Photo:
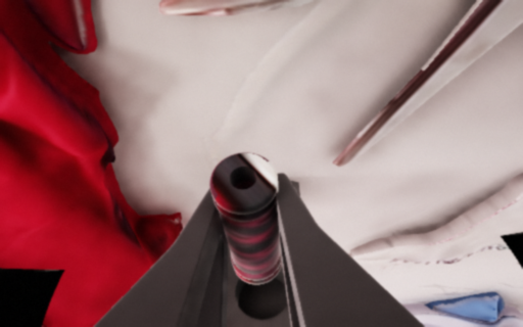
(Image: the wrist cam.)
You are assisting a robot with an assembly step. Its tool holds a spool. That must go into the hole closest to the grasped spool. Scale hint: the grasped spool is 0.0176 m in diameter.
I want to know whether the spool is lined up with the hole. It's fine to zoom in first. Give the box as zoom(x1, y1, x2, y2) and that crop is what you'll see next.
zoom(110, 87, 350, 327)
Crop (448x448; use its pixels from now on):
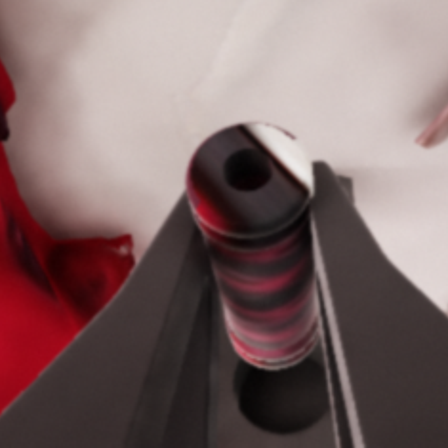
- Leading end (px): (274, 325)
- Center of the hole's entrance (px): (284, 381)
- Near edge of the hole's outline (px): (293, 433)
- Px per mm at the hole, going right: 5.0
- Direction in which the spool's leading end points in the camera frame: [0.06, 0.57, 0.82]
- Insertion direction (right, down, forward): [0.07, 0.60, 0.80]
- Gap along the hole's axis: 15 mm
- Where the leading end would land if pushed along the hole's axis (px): (280, 355)
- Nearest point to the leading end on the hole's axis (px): (278, 352)

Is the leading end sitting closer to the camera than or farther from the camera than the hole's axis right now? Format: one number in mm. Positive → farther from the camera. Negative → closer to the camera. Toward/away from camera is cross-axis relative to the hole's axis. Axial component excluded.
5

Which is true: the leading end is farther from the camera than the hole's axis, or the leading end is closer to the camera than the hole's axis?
Farther

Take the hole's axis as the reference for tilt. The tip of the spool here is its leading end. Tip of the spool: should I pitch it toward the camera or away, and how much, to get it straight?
Toward, 2°

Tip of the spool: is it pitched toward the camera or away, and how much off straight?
Away, 2°
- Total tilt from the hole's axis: 2°
